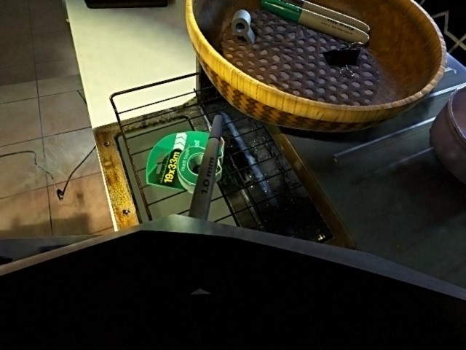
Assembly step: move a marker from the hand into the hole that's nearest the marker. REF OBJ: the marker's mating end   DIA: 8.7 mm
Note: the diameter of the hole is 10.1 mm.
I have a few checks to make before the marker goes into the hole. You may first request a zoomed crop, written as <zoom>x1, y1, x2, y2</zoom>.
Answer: <zoom>140, 0, 310, 170</zoom>
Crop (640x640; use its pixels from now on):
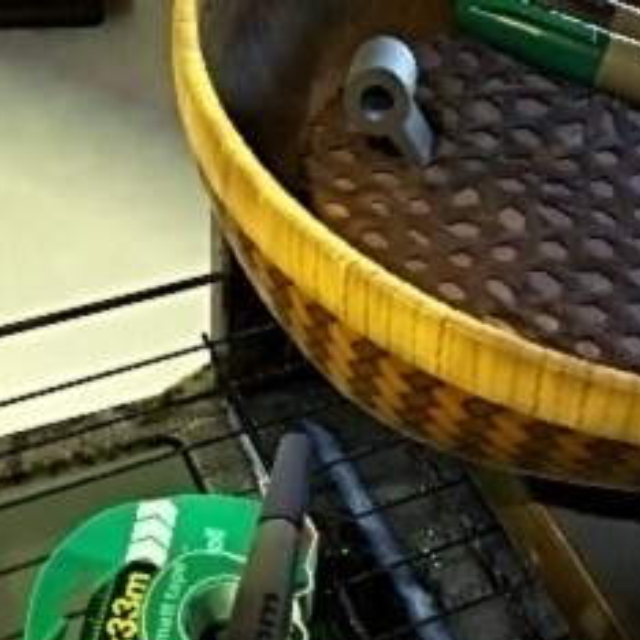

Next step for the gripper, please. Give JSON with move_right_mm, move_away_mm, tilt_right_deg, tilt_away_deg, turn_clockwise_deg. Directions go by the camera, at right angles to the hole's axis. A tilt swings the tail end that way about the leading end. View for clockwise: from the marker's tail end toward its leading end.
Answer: {"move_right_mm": -0.5, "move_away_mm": -0.3, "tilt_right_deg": -1, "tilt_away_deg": 1, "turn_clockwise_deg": 0}

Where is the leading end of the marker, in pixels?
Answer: (297, 443)

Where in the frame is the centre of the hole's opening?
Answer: (376, 103)

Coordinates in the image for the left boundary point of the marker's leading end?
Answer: (281, 439)

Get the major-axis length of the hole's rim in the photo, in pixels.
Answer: 36 px

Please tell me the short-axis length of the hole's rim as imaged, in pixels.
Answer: 34 px

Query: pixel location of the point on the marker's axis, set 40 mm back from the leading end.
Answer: (266, 593)

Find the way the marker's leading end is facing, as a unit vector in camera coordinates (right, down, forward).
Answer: [0.12, -0.85, 0.50]

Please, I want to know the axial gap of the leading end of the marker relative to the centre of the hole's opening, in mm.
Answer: 132 mm

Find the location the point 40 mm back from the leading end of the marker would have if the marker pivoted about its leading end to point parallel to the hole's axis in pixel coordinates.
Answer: (261, 593)

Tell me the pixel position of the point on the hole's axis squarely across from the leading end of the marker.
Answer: (295, 441)

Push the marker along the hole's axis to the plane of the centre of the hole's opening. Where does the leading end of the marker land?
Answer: (378, 104)
